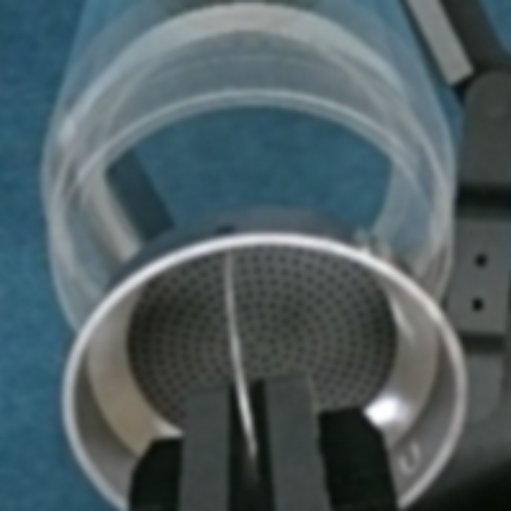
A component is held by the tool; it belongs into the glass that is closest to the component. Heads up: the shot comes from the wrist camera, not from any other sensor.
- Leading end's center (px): [262, 348]
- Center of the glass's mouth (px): [252, 274]
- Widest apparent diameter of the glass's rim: 363 px
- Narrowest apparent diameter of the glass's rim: 296 px
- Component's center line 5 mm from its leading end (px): [263, 369]
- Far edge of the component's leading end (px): [268, 462]
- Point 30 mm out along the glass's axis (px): [259, 406]
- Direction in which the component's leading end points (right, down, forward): [-0.04, -0.58, 0.82]
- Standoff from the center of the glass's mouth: 18.7 mm
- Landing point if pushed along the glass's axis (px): [258, 270]
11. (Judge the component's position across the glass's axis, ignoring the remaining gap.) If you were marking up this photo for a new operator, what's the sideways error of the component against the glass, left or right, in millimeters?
Right, 0.9 mm
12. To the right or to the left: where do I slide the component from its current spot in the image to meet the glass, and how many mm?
To the left, 0.9 mm
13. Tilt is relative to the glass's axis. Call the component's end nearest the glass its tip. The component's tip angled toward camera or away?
away
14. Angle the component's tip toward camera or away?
toward
